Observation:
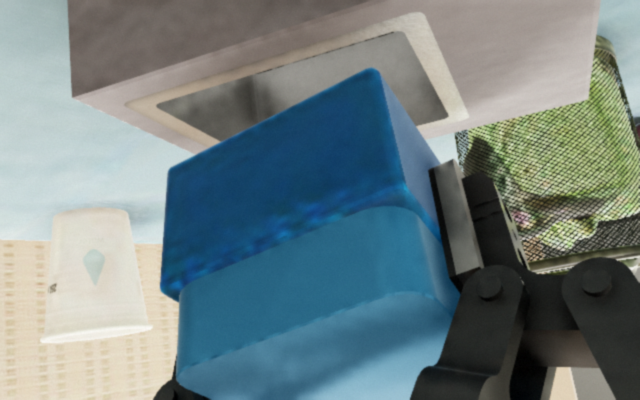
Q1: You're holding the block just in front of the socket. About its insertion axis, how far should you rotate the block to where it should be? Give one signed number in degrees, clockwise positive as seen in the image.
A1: +6°
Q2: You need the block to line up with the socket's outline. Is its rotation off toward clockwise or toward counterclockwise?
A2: It's off toward counterclockwise.
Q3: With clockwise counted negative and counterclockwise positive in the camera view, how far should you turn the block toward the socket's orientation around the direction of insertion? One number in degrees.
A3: -6°
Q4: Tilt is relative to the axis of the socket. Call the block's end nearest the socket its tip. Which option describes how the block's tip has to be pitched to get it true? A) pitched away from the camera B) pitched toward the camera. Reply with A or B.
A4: B
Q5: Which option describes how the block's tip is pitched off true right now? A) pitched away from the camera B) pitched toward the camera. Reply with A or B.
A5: A
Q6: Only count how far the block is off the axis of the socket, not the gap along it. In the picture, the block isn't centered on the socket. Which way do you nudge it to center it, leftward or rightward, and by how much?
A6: Rightward, 1.1 mm
